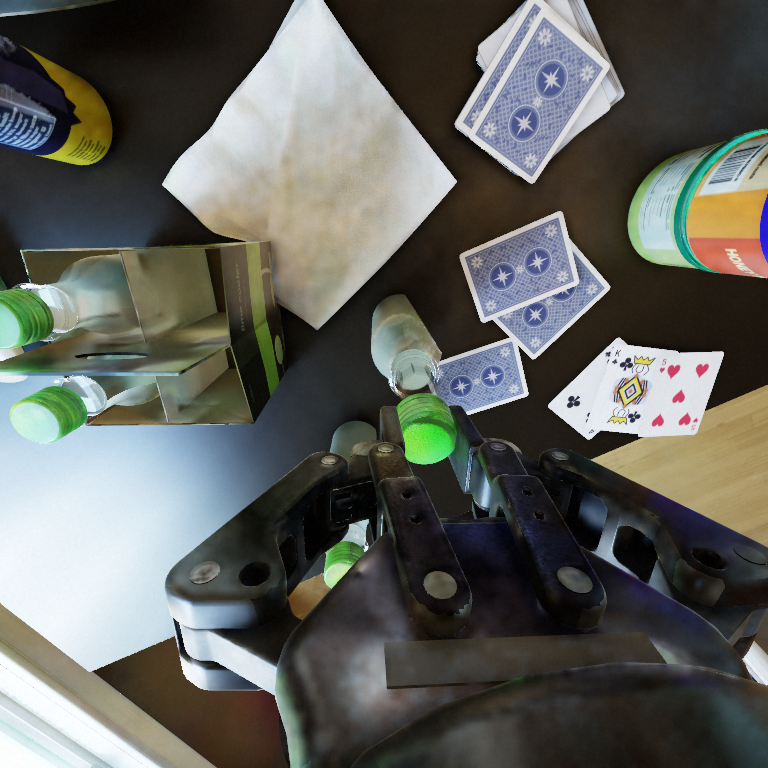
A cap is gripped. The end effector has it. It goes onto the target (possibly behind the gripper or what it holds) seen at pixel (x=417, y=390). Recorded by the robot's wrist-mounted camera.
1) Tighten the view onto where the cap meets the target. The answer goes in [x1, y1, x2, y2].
[360, 360, 490, 490]
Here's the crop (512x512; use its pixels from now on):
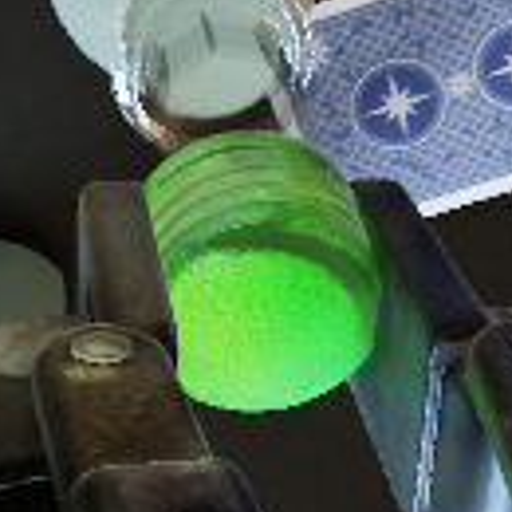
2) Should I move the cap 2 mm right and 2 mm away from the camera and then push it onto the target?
No. That move goes the wrong way. Tilt the cap's back end 9° towards the camera, pivoting on its leading end. Move the cap 2 mm right and 2 mm towards the camera. Then guide it straight on.
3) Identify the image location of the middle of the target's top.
(227,119)
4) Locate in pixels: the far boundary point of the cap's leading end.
(264,309)
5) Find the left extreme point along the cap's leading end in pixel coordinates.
(130,251)
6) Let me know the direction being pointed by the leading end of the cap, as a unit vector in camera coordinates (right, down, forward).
[-0.06, -0.51, 0.86]
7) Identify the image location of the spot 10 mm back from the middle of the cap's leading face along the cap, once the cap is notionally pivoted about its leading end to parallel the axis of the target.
(252,266)
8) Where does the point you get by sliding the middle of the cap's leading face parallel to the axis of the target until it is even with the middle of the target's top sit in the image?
(219,133)
